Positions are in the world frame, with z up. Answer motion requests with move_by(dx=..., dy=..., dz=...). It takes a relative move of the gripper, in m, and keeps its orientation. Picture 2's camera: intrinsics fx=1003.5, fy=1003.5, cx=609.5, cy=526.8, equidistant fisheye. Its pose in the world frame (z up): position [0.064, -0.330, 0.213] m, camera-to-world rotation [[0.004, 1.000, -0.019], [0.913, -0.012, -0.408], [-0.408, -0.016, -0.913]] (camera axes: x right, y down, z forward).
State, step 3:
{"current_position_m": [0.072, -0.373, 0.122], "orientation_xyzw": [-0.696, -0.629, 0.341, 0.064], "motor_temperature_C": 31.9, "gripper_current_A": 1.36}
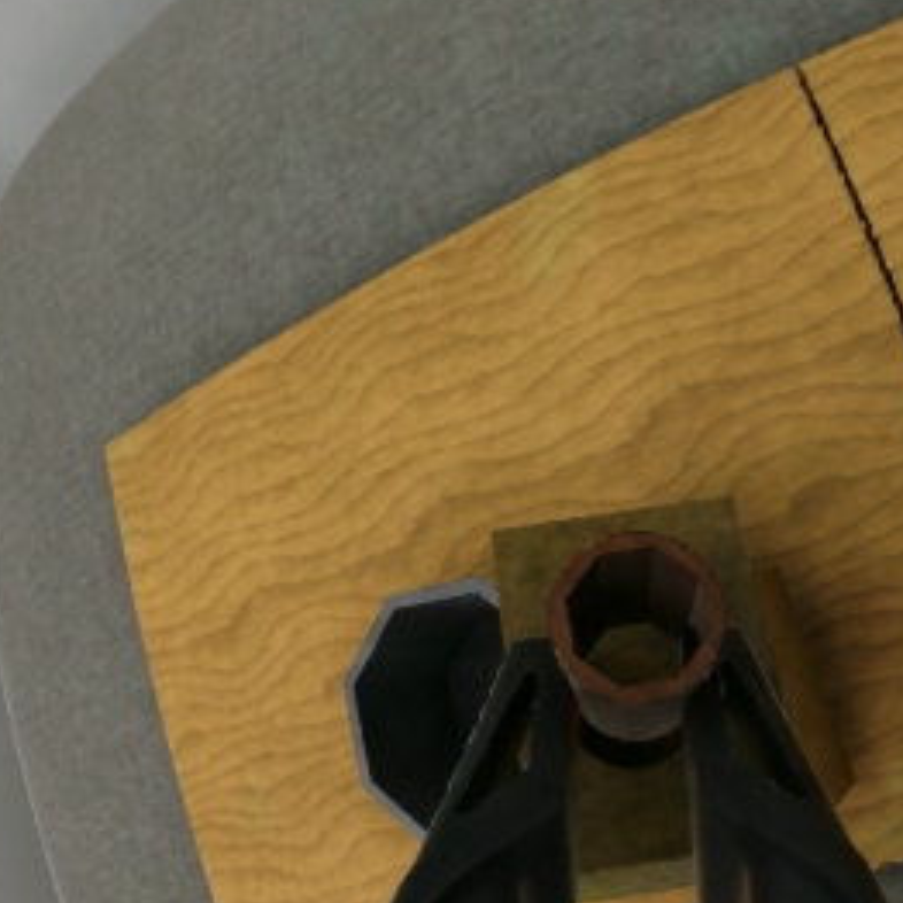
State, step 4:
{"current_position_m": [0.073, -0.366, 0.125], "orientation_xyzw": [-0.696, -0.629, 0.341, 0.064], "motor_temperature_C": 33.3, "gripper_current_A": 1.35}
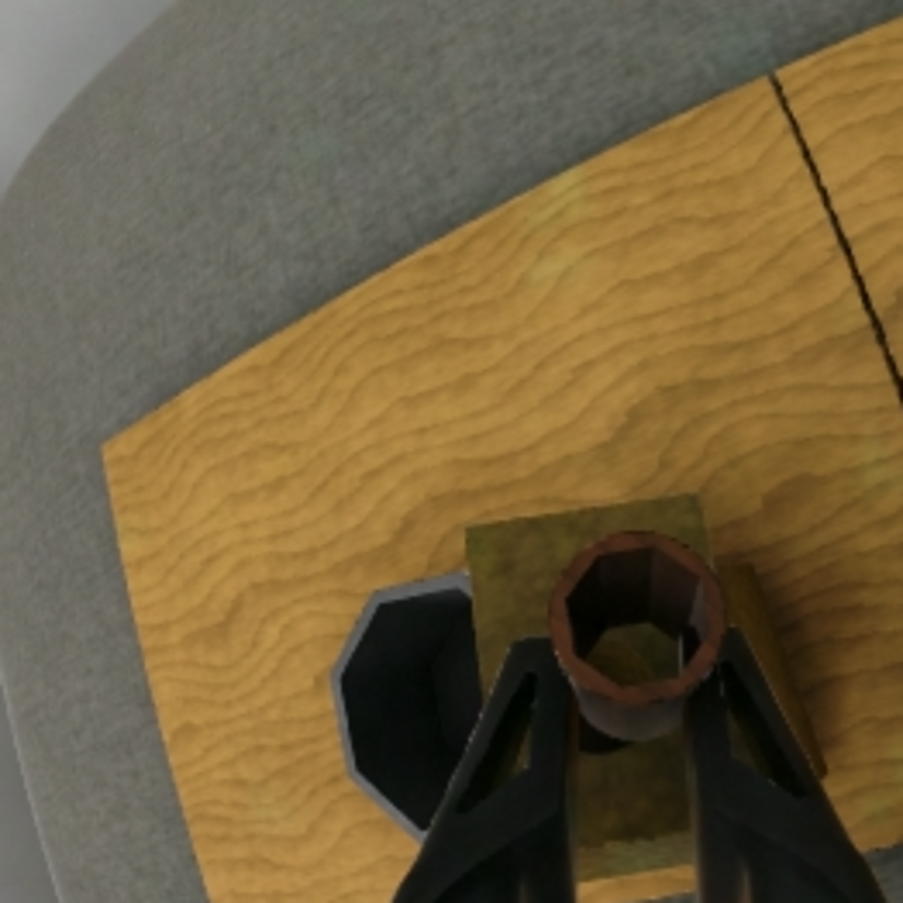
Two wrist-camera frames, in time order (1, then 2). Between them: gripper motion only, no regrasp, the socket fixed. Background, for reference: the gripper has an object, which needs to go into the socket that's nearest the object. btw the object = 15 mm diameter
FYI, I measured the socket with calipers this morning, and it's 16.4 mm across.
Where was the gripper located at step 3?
[0.072, -0.373, 0.122]

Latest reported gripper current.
1.35 A
